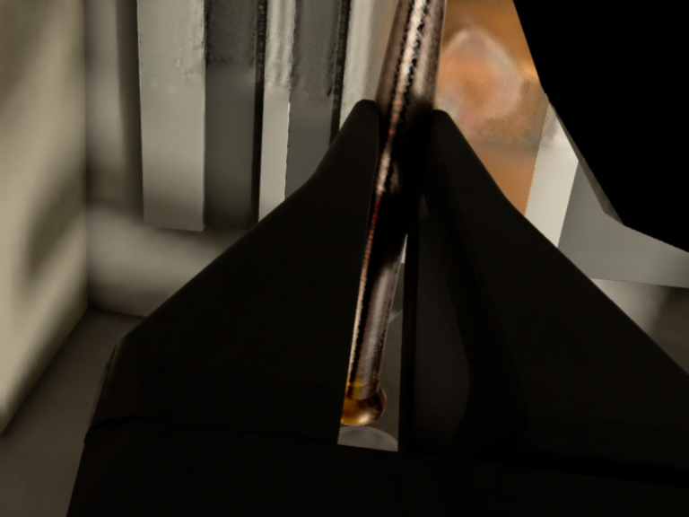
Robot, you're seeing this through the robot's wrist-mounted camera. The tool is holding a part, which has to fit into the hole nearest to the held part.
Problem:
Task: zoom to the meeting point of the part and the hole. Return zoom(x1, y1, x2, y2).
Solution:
zoom(120, 97, 540, 517)
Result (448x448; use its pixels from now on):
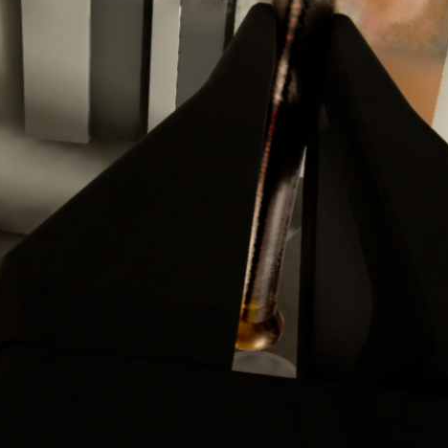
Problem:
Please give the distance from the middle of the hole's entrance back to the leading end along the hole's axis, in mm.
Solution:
15
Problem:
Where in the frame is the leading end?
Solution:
(245, 331)
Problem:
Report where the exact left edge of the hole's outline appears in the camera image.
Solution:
(222, 373)
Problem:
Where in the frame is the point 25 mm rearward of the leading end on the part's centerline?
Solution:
(265, 216)
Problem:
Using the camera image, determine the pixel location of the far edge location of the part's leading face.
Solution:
(249, 309)
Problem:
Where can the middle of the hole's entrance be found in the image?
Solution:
(259, 380)
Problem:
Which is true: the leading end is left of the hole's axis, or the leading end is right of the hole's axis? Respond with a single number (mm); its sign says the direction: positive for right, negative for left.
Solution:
-4
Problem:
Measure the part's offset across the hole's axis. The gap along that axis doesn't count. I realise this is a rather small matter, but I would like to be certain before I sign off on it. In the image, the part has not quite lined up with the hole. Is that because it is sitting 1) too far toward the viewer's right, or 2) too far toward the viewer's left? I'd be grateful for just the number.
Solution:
2
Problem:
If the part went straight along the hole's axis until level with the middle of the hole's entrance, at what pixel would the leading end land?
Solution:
(234, 392)
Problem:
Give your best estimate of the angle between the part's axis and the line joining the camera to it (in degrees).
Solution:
52
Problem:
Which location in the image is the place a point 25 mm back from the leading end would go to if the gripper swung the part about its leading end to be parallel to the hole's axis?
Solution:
(265, 216)
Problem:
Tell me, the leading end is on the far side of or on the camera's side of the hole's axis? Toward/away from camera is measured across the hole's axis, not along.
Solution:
camera's side
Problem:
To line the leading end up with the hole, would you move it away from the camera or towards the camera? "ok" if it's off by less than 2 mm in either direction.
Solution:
away
